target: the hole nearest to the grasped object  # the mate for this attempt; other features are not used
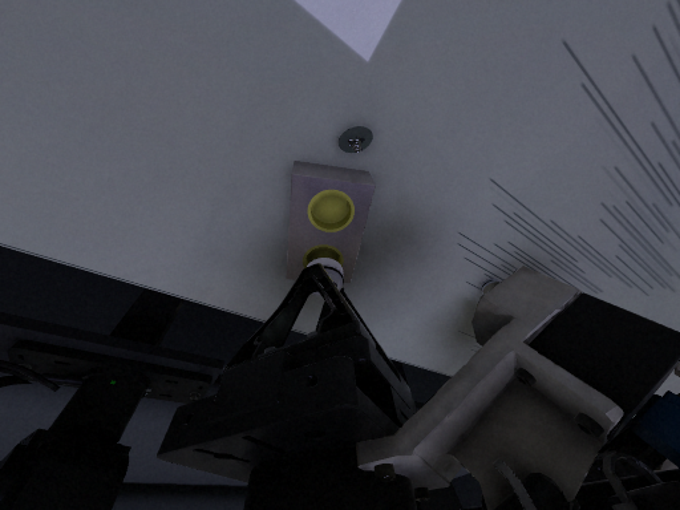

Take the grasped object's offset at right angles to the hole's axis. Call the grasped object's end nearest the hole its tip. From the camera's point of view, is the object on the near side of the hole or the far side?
The near side.
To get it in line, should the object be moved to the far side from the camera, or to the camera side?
To the far side from the camera, 6.3 mm.
